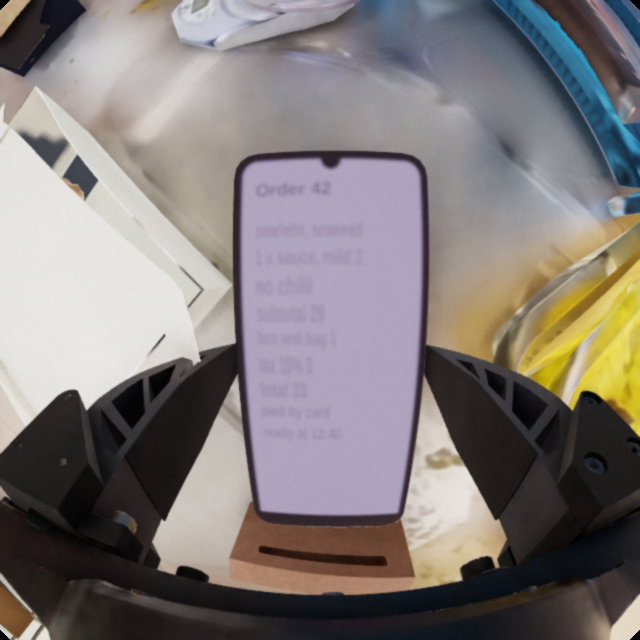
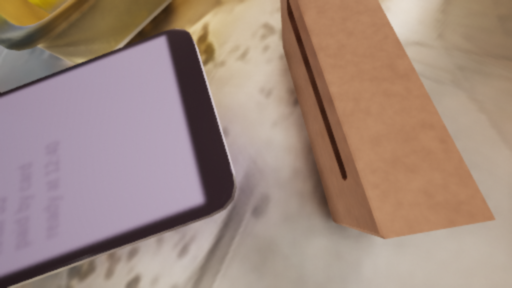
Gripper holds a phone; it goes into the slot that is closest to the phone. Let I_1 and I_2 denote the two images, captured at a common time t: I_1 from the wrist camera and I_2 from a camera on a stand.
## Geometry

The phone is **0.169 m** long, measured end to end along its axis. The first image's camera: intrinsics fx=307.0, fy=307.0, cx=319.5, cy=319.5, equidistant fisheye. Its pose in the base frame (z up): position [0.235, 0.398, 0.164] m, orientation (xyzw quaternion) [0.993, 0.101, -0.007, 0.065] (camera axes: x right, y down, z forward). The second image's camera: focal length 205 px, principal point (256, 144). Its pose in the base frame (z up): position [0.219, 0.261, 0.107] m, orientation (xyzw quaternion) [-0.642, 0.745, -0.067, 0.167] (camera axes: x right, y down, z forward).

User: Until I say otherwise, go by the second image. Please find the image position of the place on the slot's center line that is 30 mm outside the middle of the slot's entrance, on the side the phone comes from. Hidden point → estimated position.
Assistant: (231, 97)
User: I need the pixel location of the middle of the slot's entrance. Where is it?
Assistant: (310, 77)
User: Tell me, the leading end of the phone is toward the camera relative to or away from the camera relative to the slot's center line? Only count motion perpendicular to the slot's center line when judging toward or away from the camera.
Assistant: Toward
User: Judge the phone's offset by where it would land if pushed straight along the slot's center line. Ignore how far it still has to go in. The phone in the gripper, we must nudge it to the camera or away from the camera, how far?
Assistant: Away from the camera, 6.0 mm.
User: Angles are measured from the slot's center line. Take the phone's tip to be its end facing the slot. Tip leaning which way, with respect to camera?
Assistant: Away from the camera.
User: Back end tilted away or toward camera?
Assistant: toward
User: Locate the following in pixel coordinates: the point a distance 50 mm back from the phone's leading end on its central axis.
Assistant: (81, 149)
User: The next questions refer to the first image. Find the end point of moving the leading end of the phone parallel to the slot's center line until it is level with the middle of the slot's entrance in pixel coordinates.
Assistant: (318, 563)
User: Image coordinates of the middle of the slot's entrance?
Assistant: (323, 557)
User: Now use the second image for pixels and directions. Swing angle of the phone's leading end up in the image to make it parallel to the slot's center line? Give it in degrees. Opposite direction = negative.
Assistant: -6
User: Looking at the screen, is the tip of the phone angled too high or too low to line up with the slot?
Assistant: Too high
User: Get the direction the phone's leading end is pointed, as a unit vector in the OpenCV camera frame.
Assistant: [0.94, -0.34, -0.02]
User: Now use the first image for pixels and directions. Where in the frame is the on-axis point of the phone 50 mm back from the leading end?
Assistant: (329, 445)
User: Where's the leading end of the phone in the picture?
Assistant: (328, 524)
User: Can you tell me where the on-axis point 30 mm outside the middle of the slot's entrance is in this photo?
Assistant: (332, 524)
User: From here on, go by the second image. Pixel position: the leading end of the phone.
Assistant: (212, 100)
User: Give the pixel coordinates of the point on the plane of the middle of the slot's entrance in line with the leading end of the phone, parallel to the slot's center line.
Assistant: (314, 74)
